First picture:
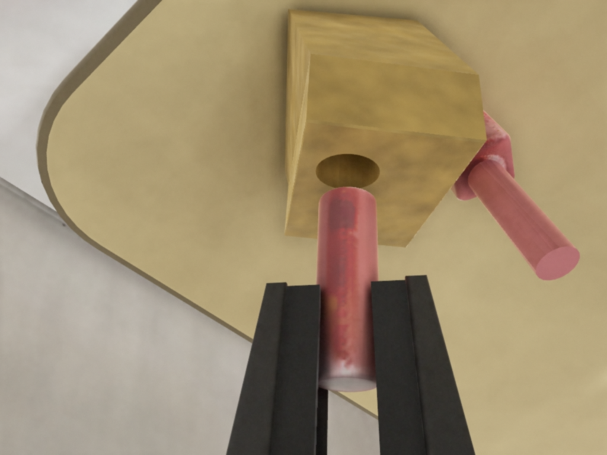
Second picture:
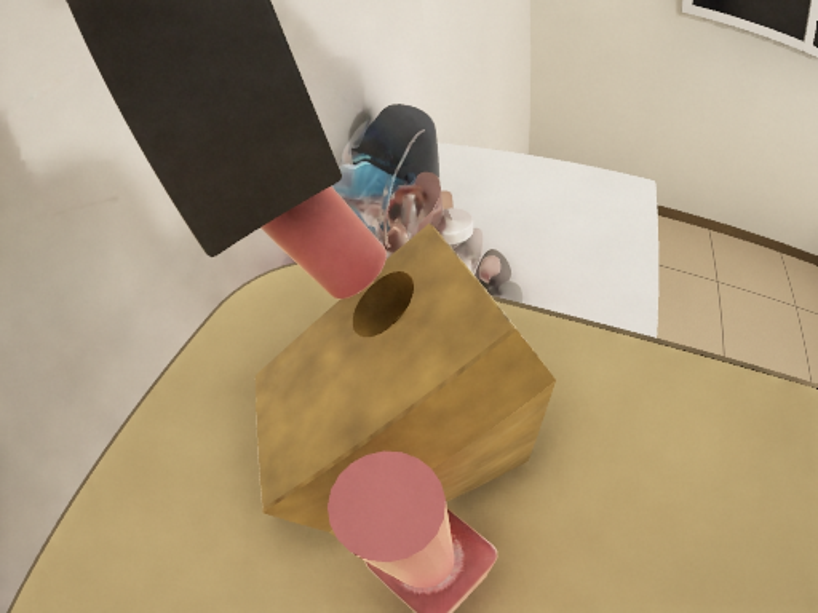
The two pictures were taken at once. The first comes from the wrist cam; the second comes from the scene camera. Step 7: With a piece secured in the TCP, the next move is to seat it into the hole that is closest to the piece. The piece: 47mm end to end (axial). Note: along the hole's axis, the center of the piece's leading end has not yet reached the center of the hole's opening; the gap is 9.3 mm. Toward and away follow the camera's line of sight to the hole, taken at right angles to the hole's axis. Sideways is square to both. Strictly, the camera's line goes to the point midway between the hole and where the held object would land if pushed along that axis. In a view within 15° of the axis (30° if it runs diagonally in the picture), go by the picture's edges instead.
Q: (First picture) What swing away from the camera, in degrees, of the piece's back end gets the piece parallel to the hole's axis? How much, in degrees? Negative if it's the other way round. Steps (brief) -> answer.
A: If it were straight, the piece would be seen about 61° from end-on
It's seen about 56° from end-on
Its back end leans 61 - 56 = 5° closer to the camera, so its leading end points farther from the camera
=> 5

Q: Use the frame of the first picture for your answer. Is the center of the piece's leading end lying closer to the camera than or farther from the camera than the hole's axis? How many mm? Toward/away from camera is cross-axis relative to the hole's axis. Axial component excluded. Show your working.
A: The first picture: leading end at [347, 199], hole at [347, 172]
The second picture: leading end at [360, 274], hole at [381, 303]
Let g be the gap along the axis, d the offset away from the first picture's camera, and s the offset to the right in the first picture
s ≈ 0.1 mm
In the first picture it looks 7.0 mm out along the axis: 0.85 g + 0.53 d = 7.0
In the second picture it looks -1.6 mm across the axis (down is positive): 1.0 d + 0.09 s = -1.6
Solving: g = 9.2 mm, d = -1.6 mm
=> closer, 1.6 mm
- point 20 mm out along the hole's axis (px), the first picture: [346, 240]
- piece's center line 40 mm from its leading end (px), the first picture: [347, 352]
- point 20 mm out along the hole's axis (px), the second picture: [320, 249]
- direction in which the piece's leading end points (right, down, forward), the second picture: [0.52, 0.59, 0.62]
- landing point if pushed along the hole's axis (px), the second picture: [387, 298]
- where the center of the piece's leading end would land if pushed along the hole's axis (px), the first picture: [348, 169]
